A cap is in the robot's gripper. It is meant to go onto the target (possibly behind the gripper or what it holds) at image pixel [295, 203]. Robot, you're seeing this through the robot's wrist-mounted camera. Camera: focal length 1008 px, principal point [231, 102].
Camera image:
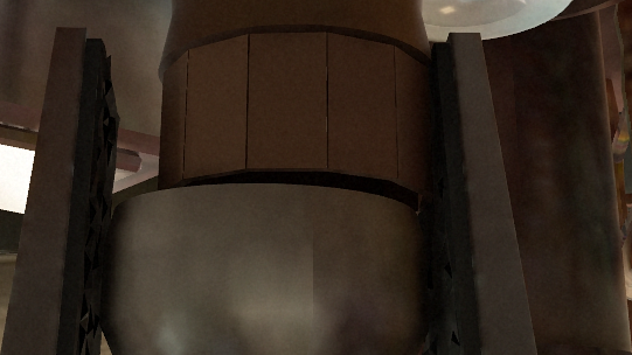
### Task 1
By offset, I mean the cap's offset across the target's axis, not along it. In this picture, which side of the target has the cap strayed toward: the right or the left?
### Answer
It has strayed toward the left.
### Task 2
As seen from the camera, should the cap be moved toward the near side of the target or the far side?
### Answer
near
